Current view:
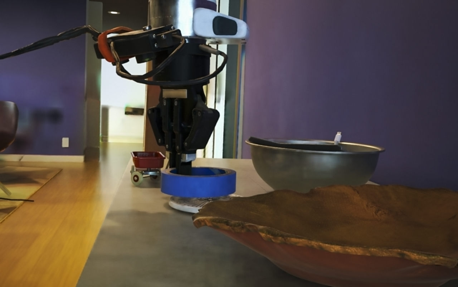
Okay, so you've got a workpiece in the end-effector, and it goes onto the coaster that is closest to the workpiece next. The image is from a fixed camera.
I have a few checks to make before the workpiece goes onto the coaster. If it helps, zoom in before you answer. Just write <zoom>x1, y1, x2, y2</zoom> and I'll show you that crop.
<zoom>110, 87, 310, 287</zoom>
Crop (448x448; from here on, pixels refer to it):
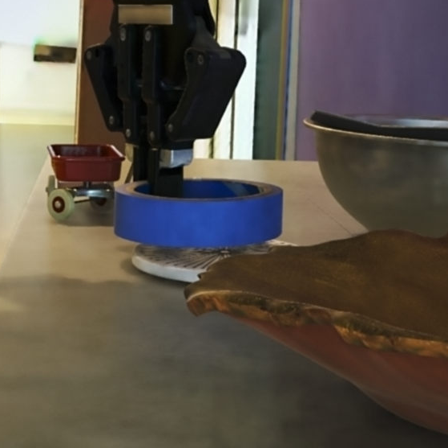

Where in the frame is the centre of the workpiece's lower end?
x=198, y=231

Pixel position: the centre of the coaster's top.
x=225, y=252

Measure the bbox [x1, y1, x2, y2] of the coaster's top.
[133, 234, 317, 272]

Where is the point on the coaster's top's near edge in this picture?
x=226, y=272

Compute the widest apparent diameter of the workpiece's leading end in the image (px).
168 px

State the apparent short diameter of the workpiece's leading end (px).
31 px

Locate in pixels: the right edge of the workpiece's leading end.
x=282, y=231

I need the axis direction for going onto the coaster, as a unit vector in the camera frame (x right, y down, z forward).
[-0.04, 1.00, 0.08]

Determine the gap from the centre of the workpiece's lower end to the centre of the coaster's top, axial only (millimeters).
9.8 mm

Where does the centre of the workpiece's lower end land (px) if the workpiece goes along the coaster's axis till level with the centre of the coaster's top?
x=198, y=248

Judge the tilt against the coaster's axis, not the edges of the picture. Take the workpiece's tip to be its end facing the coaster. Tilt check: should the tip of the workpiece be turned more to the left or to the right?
left

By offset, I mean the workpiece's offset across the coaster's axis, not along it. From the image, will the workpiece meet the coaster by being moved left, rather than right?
No

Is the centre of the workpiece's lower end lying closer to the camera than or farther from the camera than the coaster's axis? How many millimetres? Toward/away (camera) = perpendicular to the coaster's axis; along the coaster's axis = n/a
Hard to tell from this view: probably between 3.0 mm farther and 15.0 mm farther. A closer look or another angle would help.

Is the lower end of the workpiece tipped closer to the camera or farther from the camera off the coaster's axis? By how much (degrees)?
0°

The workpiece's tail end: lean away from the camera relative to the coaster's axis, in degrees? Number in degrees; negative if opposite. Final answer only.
0
